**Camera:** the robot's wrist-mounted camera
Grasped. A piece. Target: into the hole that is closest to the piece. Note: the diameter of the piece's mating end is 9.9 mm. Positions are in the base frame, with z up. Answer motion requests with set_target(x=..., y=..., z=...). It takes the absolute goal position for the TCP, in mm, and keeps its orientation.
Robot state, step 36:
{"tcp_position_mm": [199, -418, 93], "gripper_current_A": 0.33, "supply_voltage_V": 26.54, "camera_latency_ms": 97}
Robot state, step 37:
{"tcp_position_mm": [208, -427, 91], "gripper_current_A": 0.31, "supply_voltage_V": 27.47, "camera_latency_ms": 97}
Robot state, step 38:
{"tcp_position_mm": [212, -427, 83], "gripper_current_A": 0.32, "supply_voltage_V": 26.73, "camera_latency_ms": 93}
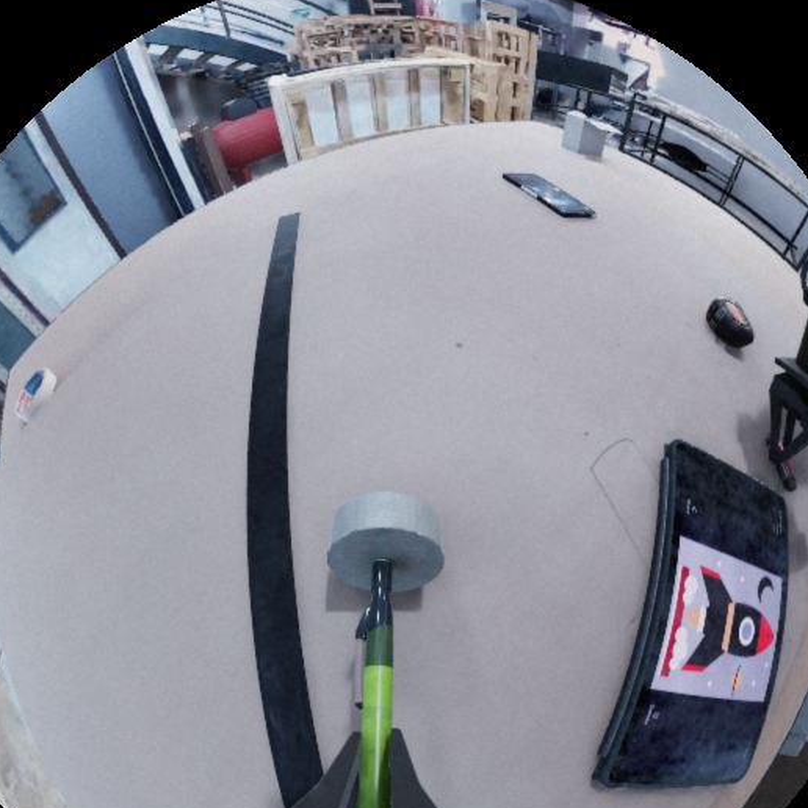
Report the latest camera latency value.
93 ms
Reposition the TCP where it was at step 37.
set_target(x=208, y=-427, z=91)
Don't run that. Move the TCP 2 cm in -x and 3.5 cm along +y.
set_target(x=192, y=-392, z=83)
